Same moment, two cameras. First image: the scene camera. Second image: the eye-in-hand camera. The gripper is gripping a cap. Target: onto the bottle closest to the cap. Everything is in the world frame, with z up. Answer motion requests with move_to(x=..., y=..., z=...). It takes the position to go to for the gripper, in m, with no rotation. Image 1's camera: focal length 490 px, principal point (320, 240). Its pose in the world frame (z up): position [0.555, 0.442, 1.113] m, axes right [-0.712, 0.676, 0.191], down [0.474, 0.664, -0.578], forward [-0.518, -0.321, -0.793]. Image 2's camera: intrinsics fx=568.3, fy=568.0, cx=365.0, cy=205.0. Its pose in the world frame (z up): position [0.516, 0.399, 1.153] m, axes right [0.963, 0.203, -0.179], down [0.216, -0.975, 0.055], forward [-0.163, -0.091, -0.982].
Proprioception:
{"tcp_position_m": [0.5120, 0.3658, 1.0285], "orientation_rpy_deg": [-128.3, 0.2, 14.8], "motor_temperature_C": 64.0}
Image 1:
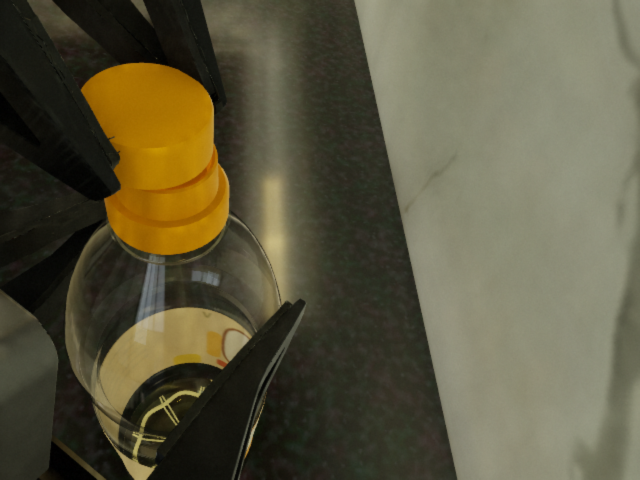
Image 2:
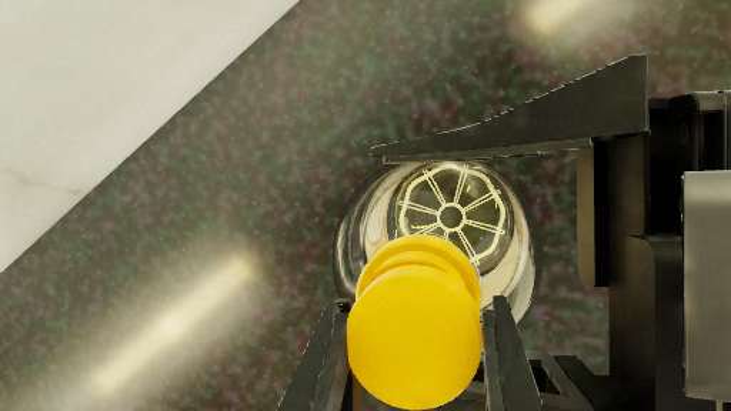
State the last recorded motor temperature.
64.0 C

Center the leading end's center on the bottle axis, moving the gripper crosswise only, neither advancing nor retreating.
move_to(x=0.5102, y=0.3688, z=1.0285)
